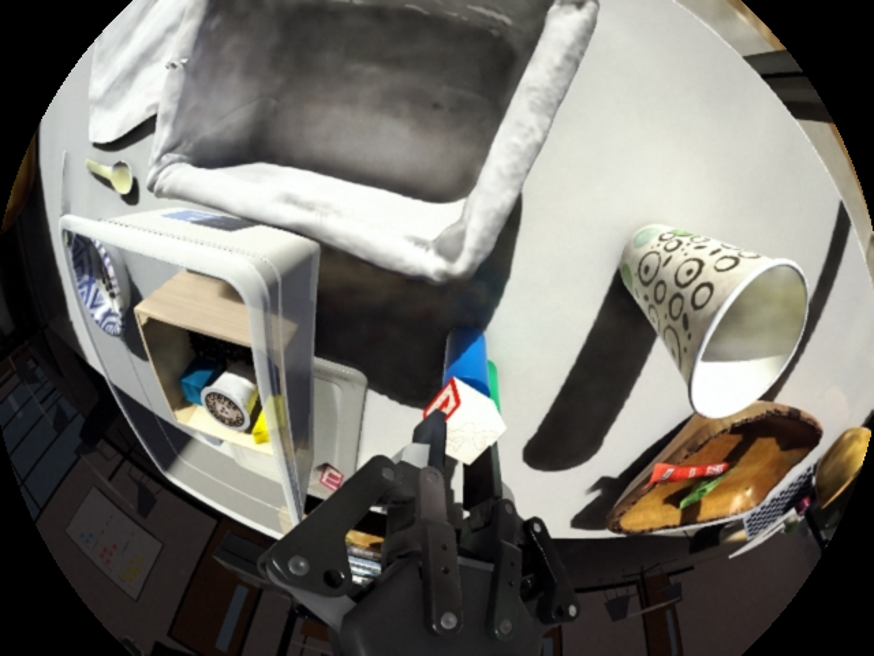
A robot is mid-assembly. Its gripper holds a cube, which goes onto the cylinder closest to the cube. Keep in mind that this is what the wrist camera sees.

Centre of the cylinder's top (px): [466, 395]
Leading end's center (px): [458, 407]
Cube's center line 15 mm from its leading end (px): [462, 421]
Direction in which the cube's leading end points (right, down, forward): [-0.08, -0.30, 0.95]
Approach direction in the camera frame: [0.10, -0.50, 0.86]
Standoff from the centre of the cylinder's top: 7.5 mm
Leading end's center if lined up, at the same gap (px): [465, 404]
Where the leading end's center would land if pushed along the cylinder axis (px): [458, 398]
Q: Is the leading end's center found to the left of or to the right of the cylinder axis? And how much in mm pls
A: 4.3 mm left
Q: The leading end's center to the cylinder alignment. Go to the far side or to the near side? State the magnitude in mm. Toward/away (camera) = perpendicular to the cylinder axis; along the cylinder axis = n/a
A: 2.3 mm to the near side
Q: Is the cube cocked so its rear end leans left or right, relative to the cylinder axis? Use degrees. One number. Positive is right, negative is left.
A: 10
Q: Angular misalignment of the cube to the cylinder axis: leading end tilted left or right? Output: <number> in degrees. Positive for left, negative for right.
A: 10
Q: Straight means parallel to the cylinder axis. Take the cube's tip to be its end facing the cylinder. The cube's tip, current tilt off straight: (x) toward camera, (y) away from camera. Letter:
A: y
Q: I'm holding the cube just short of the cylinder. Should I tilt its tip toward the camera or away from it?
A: Toward the camera.
